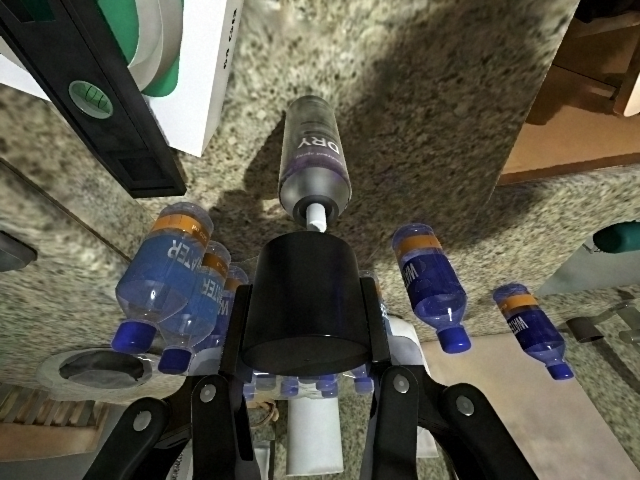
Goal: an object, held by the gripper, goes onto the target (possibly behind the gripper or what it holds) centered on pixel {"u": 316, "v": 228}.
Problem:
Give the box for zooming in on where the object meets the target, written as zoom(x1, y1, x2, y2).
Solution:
zoom(220, 200, 380, 360)
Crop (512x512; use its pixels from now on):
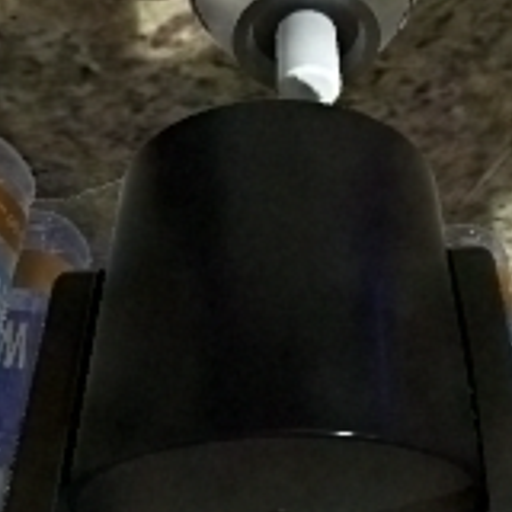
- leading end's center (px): [280, 207]
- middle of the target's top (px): [309, 92]
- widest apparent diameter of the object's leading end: 316 px
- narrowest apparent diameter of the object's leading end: 189 px
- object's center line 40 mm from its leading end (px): [280, 457]
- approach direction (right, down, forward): [-0.05, -0.74, 0.67]
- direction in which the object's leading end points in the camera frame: [-0.04, -0.74, 0.67]
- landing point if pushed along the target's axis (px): [277, 89]
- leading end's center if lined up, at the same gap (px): [316, 209]
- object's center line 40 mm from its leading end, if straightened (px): [285, 457]

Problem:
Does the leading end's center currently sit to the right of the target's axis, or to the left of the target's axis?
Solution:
left

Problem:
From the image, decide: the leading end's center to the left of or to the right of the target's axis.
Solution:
left

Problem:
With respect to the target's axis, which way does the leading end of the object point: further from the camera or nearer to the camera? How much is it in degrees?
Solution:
0°

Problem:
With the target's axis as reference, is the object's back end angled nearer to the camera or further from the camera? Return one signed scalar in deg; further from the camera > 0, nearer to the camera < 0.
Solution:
0
